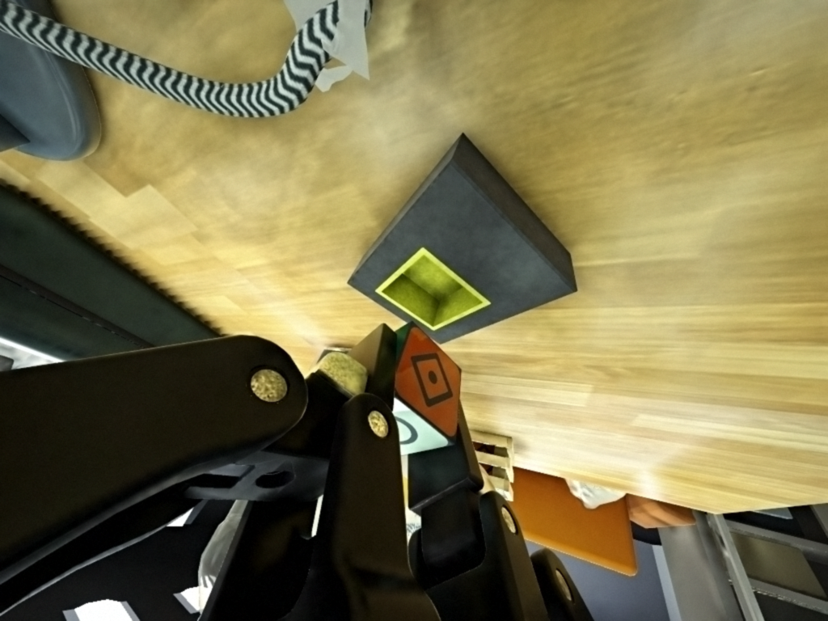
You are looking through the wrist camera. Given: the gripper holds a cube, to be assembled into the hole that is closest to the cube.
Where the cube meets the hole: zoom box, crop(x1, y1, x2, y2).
crop(300, 240, 540, 480)
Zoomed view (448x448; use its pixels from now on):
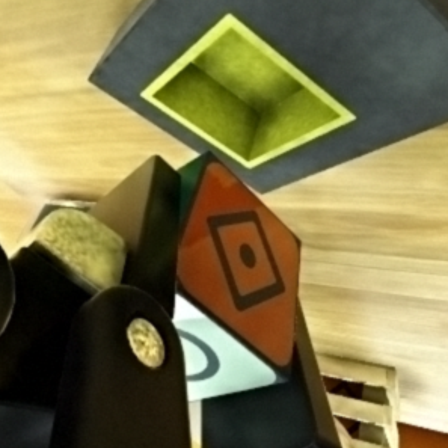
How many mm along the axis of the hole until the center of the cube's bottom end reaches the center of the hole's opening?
26 mm
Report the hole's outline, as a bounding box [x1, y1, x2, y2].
[151, 26, 341, 162]
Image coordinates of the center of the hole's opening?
(241, 105)
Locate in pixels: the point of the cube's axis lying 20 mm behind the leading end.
(182, 304)
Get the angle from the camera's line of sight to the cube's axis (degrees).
49.3°
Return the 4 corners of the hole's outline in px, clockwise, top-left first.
(151, 96), (230, 26), (341, 116), (248, 162)
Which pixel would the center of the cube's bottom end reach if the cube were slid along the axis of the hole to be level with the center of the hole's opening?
(233, 131)
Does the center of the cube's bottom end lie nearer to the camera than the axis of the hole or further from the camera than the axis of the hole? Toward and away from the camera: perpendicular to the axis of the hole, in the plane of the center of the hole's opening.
further
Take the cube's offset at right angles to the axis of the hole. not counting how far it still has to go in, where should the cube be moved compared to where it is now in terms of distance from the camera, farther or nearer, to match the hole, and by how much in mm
nearer, 10 mm
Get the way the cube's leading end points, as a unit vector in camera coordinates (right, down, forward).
[0.21, -0.58, 0.79]
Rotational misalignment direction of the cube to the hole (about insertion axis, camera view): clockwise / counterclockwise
clockwise
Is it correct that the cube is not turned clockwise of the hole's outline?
No
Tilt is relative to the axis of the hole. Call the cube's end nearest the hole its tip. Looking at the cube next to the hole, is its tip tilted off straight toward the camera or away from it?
Its tip is tilted off away from the camera.
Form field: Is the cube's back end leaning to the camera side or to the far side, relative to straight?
The back end leans 16.1° to the camera side.
